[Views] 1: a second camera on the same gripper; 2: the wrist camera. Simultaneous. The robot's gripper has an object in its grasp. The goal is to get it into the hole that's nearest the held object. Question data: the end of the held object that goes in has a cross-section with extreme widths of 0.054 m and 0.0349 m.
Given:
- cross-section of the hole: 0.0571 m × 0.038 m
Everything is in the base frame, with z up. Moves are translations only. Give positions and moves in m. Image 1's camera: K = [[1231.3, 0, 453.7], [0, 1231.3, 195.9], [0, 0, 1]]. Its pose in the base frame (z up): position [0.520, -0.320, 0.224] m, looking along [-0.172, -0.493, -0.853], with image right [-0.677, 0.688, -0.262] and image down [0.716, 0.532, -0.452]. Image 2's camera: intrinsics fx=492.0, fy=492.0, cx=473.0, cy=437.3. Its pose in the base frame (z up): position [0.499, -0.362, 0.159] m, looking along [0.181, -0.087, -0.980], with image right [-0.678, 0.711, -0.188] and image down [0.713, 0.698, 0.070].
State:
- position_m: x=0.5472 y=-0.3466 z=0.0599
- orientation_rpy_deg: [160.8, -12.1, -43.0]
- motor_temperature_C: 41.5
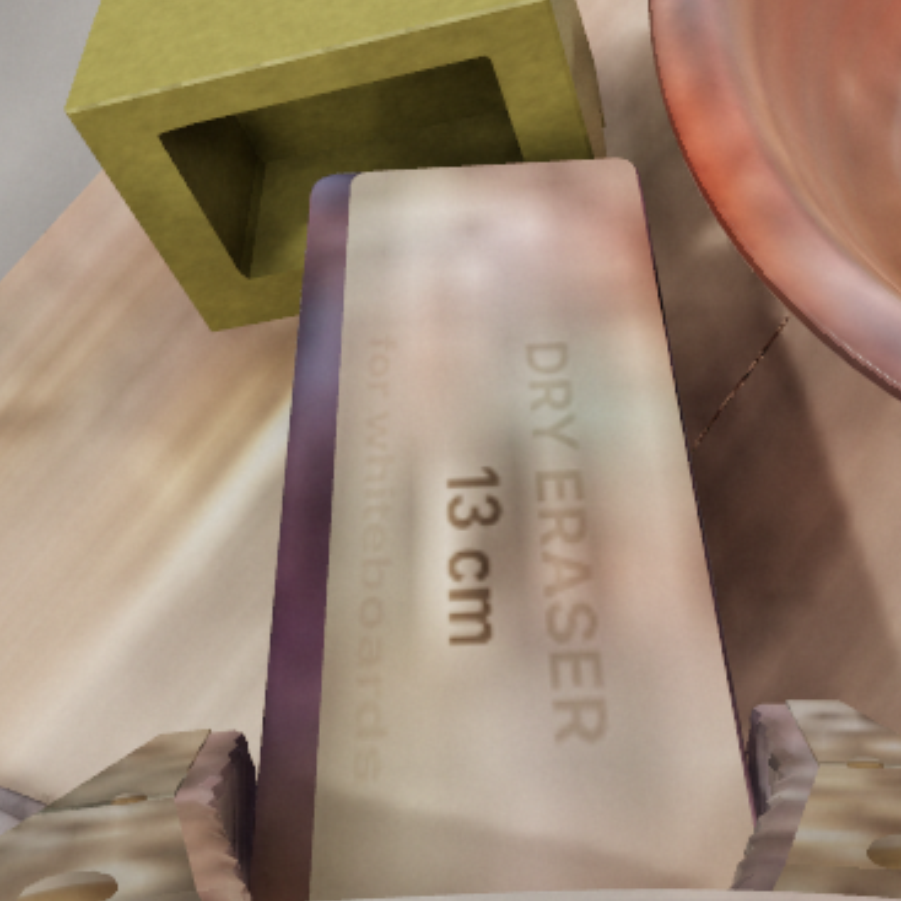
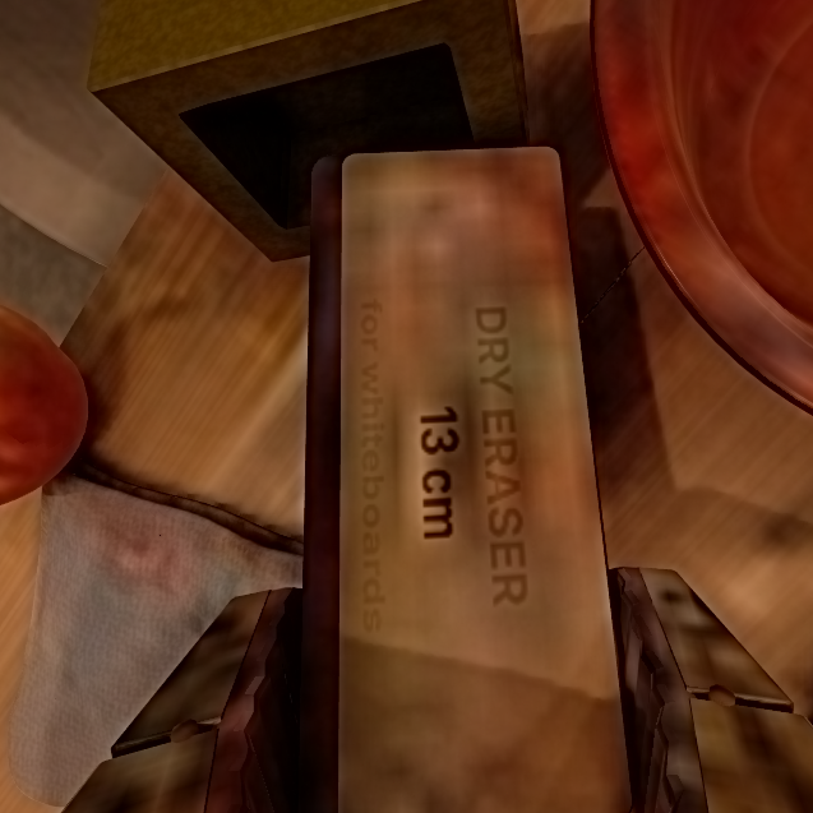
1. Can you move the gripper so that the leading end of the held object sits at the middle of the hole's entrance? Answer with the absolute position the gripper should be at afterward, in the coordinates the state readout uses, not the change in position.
x=0.5551 y=-0.3640 z=0.0736
